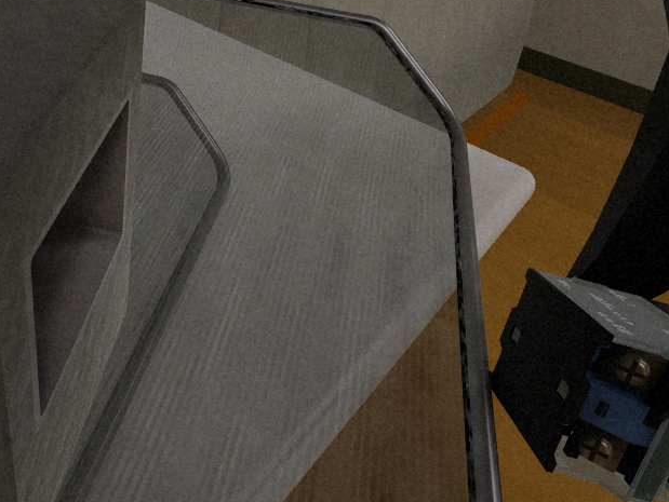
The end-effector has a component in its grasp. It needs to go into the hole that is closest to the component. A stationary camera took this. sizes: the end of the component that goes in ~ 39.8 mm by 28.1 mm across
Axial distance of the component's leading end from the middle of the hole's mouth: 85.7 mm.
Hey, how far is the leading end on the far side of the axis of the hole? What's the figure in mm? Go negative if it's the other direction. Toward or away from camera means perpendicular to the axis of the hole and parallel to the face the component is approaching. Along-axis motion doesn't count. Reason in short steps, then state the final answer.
Leading end at x=536, y=359, hole at x=88, y=244
Gap along the axis ≈ 85.7 mm
Pushed straight in, it lands at x=117, y=272
Its miss has a component of 33.3 px away from the camera
Scale that way ≈ 1.11 px/mm
Offset = 33.3 / 1.11 = 30.0 mm
Final answer: 30.0
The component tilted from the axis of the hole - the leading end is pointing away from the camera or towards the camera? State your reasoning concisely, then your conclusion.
If it were straight, the component would be seen about 116° from end-on
It's seen about 119° from end-on
Its rear end leans 119 - 116 = 3° away from the camera, so its leading end points towards the camera
Final answer: towards
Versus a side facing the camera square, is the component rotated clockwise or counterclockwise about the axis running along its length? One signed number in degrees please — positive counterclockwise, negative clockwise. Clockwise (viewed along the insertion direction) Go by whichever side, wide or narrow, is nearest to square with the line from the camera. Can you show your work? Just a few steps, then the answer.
Across its leading end, its midline runs from x=511, y=419 to x=562, y=296
Square to the camera, that would run from x=523, y=430 to x=548, y=290
So it's rolled about 22° counterclockwise
Final answer: 22
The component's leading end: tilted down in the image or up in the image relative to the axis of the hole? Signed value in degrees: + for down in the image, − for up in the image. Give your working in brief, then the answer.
Leading end at x=536, y=359
20 mm back along its center line: x=636, y=385
If it were straight, that would be at x=640, y=381
The difference has a component of 5.0 px down in the image
At about 5.18 px/mm, that's 5.0 / 5.18 = 1.0 mm
Its rear end leans asin(1.0 / 20) = 3° that way, so its leading end points up in the image
Final answer: -3
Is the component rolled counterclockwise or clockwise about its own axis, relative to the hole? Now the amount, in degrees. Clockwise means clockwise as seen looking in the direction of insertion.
21° clockwise
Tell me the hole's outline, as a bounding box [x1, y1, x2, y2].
[30, 97, 129, 419]
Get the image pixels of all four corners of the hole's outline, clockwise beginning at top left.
x=129, y=97, x=122, y=236, x=40, y=419, x=30, y=260
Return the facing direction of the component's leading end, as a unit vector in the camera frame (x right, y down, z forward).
[-0.97, -0.25, 0.03]
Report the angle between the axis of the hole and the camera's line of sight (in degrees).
77
